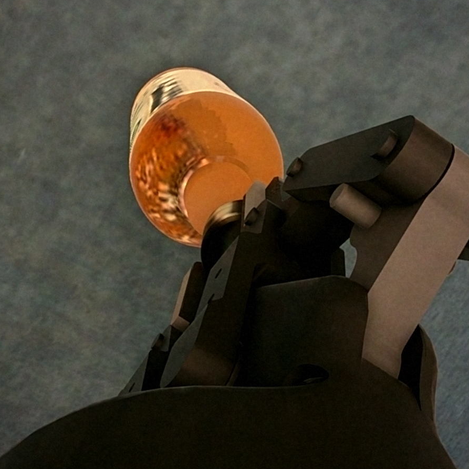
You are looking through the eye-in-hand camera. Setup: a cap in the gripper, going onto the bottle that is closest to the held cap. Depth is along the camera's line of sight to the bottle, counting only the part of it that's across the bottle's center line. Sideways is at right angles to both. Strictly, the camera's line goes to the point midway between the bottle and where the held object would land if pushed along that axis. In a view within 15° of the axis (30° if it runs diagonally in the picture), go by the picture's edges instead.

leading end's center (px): (245, 238)
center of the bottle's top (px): (223, 206)
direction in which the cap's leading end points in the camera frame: [0.04, -0.34, 0.94]
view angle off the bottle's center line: 20°
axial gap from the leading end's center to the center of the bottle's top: 2.4 mm
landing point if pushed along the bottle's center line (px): (244, 236)
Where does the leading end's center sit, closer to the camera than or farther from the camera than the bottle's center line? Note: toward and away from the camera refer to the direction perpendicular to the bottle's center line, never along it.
farther
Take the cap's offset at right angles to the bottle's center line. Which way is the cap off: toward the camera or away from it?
Away from the camera, 13.5 mm.
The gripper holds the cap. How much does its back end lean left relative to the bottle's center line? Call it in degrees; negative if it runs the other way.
8
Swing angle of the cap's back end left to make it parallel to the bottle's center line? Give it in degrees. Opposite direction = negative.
-8
